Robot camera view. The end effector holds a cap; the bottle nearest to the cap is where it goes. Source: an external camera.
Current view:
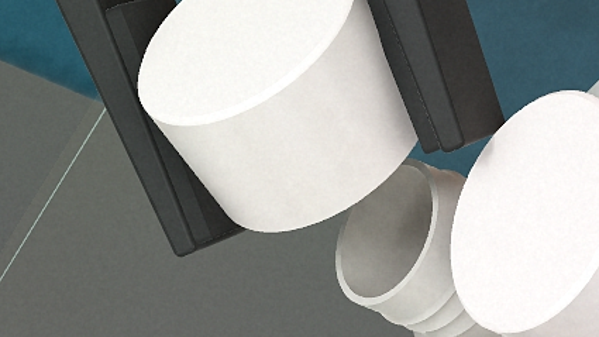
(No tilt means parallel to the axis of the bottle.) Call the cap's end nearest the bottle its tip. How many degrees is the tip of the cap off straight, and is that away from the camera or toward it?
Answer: 4°, away from the camera

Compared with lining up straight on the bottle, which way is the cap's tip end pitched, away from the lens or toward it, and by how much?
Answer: Away from the lens, 4°

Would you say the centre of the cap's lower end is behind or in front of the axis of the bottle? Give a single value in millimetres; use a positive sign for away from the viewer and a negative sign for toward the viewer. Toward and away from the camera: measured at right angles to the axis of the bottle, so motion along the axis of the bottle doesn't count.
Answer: -0.6
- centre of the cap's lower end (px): (326, 140)
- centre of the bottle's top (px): (385, 230)
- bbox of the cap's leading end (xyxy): [220, 50, 434, 233]
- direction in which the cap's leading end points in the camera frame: [0.47, 0.67, 0.58]
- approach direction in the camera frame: [0.73, 0.33, 0.59]
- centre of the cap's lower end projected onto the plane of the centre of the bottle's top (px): (410, 177)
